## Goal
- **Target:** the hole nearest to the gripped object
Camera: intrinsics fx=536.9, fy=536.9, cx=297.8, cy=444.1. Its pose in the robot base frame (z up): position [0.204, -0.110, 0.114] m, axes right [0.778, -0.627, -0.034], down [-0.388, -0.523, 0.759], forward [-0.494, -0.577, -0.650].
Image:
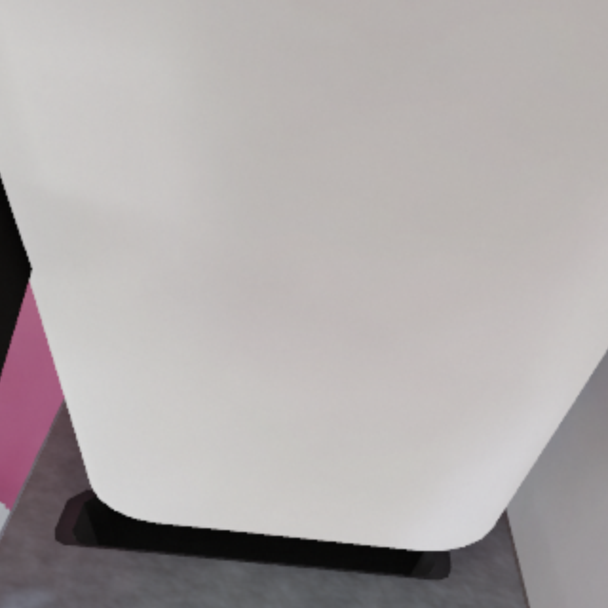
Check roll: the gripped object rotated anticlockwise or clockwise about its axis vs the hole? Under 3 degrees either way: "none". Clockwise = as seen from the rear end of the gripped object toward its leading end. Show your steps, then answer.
Across its leading end, its midline runs from (138, 503) to (442, 535)
Matched to the hole, that would run from (138, 505) to (442, 533)
So it's rolled about 1° clockwise
Answer: none
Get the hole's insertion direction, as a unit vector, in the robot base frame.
[-0.70, -0.71, 0.00]
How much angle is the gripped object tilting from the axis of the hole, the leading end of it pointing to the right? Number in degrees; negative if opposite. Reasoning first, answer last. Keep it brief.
Leading end at (291, 519)
50 mm back along its center line: (318, 342)
If it were straight, that would be at (323, 340)
The difference has a component of 4.2 px to the left
At about 6.64 px/mm, that's 4.2 / 6.64 = 0.6 mm
Its rear end leans asin(0.6 / 50) = 1° that way, so its leading end points to the right
Answer: +1
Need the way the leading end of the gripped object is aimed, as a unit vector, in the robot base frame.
[-0.70, -0.72, -0.01]
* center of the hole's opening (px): (258, 533)
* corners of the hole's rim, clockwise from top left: (87, 491), (430, 525), (437, 577), (67, 543)
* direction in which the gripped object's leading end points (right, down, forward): [-0.09, 0.64, 0.77]
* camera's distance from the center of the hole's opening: 12.5 cm
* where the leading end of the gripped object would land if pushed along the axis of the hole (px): (289, 535)
